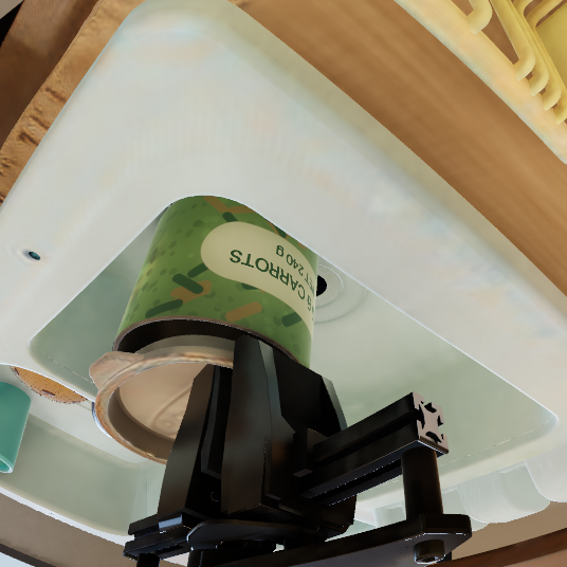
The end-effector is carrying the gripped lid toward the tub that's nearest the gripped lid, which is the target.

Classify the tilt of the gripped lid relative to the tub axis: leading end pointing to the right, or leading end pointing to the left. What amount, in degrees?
5° left
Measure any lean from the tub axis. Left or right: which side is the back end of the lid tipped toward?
Right
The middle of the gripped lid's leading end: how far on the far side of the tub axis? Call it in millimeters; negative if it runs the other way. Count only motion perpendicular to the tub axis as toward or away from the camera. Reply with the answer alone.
0.2
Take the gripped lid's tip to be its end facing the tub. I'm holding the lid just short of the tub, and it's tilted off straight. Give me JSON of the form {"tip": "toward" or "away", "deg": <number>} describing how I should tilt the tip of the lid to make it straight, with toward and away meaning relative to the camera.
{"tip": "toward", "deg": 7}
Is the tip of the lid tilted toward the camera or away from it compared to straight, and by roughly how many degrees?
Away from the camera, 7°
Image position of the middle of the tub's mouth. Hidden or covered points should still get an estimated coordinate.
[208, 376]
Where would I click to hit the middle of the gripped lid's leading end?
[202, 395]
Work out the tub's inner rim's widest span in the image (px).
188
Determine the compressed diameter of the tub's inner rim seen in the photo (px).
93
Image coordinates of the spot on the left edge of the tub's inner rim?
[116, 354]
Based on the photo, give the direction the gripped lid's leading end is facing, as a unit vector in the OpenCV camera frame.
[0.07, -0.52, 0.85]
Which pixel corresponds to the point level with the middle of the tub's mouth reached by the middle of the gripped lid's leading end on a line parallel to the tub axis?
[206, 376]
